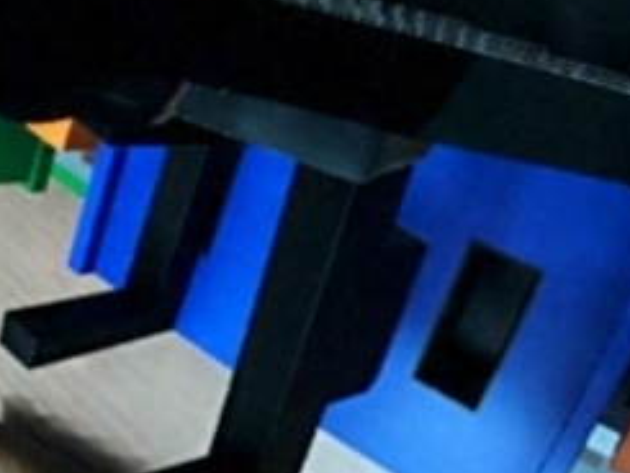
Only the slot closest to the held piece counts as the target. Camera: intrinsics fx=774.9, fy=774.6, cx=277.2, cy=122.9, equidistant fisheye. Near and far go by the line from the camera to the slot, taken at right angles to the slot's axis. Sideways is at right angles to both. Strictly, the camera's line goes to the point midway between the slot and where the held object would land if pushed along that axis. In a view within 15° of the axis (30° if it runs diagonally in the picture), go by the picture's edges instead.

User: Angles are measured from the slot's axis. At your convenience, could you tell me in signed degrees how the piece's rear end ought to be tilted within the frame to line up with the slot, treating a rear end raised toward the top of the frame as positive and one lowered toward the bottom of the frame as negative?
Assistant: -8°

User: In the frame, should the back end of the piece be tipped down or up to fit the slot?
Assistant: down

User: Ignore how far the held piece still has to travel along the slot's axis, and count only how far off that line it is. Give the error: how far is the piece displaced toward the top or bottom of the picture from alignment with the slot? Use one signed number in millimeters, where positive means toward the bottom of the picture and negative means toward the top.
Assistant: -8.9 mm

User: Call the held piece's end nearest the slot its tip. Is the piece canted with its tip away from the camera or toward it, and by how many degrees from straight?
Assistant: Tip toward the camera, 12°
